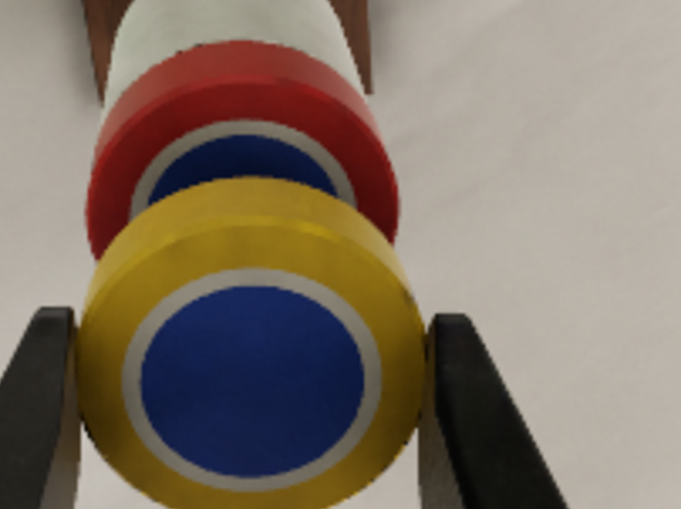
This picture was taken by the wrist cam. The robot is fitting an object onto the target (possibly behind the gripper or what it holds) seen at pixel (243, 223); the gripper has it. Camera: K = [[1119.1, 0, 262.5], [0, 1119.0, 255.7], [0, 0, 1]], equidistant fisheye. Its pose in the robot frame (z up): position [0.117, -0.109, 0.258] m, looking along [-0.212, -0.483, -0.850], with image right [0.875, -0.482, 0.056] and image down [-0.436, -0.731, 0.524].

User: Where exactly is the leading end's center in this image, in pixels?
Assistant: (249, 331)
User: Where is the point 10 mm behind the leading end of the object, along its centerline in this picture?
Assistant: (251, 372)
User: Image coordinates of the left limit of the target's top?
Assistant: (85, 236)
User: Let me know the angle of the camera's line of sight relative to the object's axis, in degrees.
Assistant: 28
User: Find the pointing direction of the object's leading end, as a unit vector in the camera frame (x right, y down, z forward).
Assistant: [-0.04, -0.41, 0.91]
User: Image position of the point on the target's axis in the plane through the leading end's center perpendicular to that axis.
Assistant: (248, 278)
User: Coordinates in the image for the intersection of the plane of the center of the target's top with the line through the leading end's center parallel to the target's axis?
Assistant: (244, 274)
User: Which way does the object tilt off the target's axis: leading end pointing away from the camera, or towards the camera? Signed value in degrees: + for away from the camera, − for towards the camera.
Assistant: 7
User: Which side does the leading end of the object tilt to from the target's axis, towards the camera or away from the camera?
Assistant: Away
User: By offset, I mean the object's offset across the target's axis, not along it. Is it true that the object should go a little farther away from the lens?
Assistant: No
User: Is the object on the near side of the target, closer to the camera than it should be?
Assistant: No
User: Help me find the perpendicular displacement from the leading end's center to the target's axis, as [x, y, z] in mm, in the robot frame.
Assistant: [3.7, 6.8, 0.0]
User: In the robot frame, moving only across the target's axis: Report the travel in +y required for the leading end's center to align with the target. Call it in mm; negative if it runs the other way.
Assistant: 6.8
